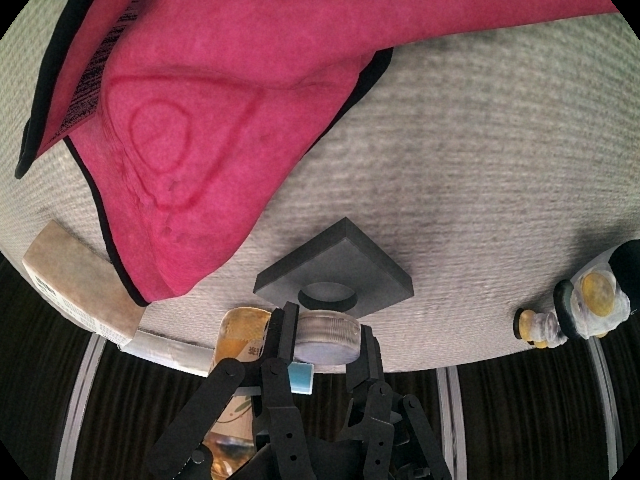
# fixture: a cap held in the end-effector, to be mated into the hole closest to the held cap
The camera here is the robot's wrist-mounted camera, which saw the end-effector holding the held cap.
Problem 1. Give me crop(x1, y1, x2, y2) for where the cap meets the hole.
crop(250, 220, 410, 380)
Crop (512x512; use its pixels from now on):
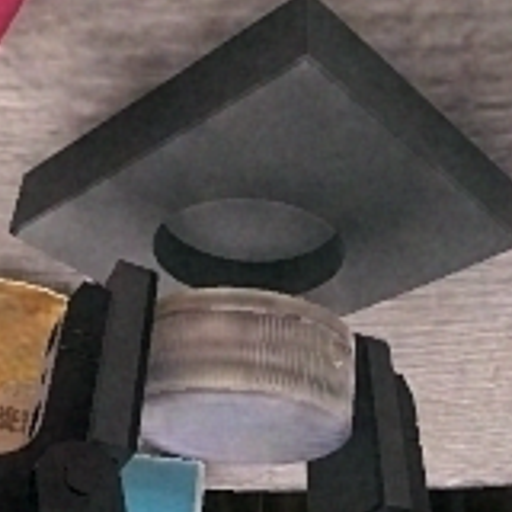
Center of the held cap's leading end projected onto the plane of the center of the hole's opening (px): (250, 215)
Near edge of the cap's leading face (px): (246, 287)
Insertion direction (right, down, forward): [0.07, -0.71, 0.70]

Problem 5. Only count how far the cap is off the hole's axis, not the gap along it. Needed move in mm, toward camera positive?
-15 mm

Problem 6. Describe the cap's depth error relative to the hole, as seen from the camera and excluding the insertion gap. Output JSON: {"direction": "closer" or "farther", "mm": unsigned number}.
{"direction": "closer", "mm": 15}
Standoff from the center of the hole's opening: 0.028 m
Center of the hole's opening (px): (248, 254)
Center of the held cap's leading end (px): (242, 341)
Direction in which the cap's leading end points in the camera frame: [0.09, -0.70, 0.71]
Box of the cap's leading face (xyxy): [132, 286, 354, 384]
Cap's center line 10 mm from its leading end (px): (238, 392)
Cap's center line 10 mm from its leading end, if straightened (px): (239, 392)
